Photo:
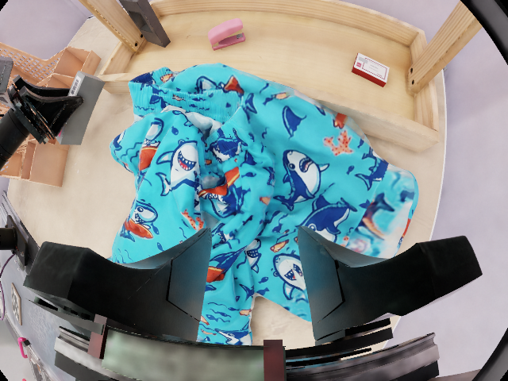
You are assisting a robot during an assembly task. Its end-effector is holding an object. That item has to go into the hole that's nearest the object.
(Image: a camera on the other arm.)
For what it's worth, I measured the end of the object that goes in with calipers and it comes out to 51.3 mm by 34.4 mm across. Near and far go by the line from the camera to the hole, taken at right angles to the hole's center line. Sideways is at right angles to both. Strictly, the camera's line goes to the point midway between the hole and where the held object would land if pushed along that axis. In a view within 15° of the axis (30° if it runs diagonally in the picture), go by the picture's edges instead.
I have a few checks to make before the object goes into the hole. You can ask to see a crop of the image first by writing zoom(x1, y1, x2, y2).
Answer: zoom(20, 0, 210, 190)
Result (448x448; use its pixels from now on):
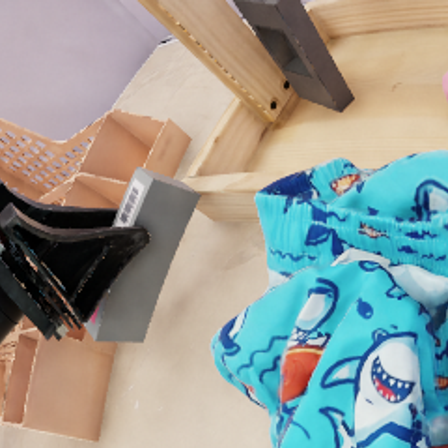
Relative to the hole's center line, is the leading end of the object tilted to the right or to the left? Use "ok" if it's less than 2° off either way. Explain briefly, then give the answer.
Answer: Leading end at (169, 180)
50 mm back along its center line: (141, 241)
If it were straight, that would be at (131, 237)
The difference has a component of 10.8 px to the right
At about 1.18 px/mm, that's 10.8 / 1.18 = 9.2 mm
Its tail end leans asin(9.2 / 50) = 11° that way, so its leading end points to the left
So: Left
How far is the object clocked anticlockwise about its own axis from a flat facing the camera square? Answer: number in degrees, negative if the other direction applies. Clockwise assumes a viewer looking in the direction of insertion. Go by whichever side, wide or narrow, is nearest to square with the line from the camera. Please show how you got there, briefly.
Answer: Across its leading end, its midline runs from (144, 172) to (192, 188)
Square to the camera, that would run from (141, 168) to (197, 192)
So it's rolled about 33° clockwise
So: -33
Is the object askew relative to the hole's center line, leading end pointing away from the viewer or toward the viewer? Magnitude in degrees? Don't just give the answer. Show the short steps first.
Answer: If it were straight, the object would be seen about 88° from end-on
It's seen about 97° from end-on
Its tail end leans 97 - 88 = 9° away from the viewer, so its leading end points toward the viewer
So: 9° toward
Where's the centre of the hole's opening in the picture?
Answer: (283, 51)
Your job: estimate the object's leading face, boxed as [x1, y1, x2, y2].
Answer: [135, 165, 202, 195]
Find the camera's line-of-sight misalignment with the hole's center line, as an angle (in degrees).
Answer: 71
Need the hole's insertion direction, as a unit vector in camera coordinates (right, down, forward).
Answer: [0.56, -0.83, 0.03]
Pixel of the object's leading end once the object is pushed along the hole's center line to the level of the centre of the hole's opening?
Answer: (280, 51)
